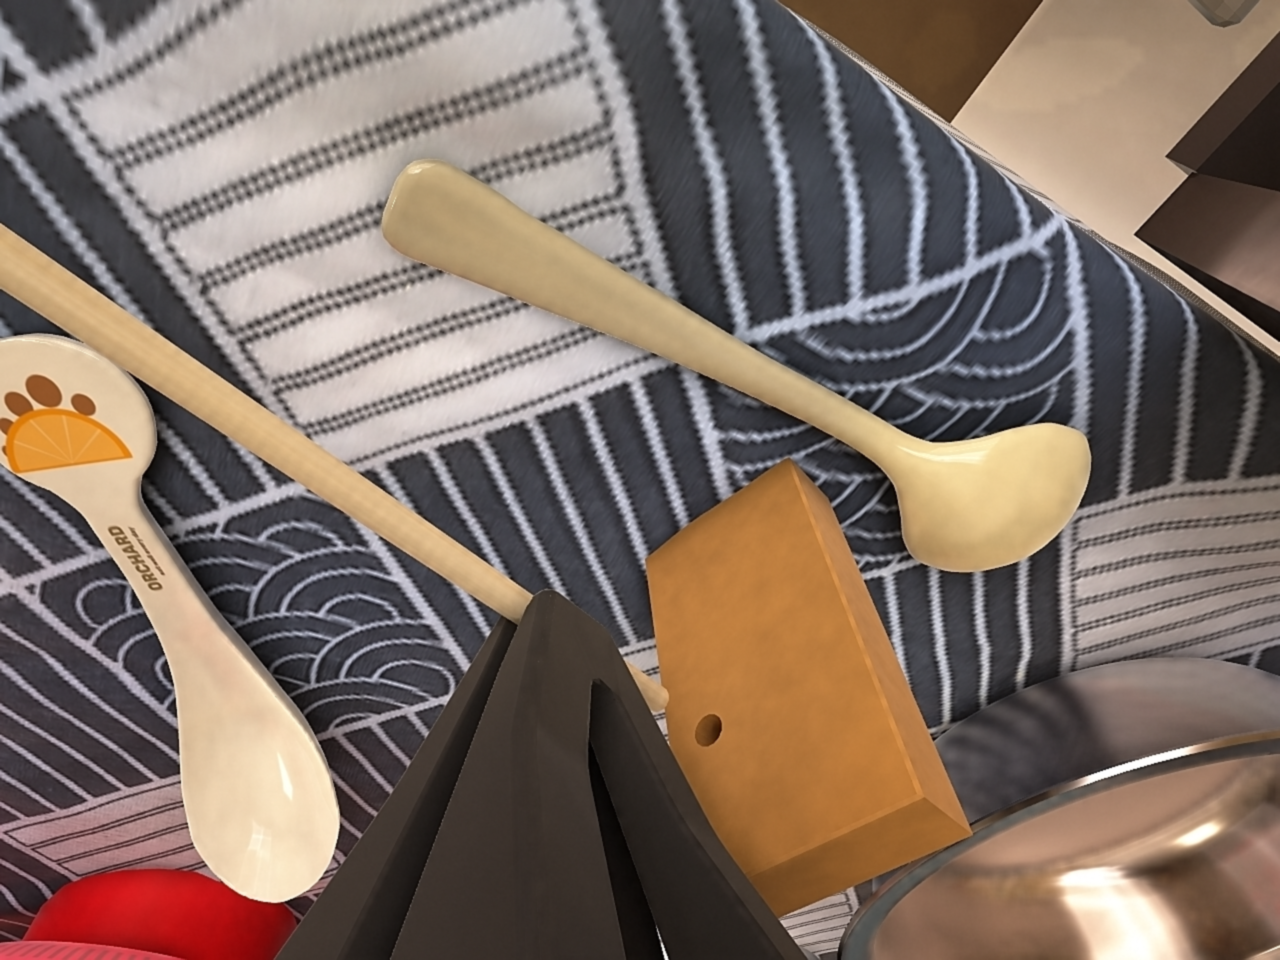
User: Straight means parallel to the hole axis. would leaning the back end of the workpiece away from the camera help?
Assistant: yes
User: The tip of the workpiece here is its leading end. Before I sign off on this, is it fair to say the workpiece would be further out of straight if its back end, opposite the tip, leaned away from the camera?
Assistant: No
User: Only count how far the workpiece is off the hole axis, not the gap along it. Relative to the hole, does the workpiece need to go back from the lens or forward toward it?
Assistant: Back from the lens, 2 mm.
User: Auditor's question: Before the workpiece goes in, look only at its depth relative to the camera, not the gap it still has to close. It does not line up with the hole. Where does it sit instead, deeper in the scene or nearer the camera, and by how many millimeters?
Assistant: Nearer the camera, 2 mm
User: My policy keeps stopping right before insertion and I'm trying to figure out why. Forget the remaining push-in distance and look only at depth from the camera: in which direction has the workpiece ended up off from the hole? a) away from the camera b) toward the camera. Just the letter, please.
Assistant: b
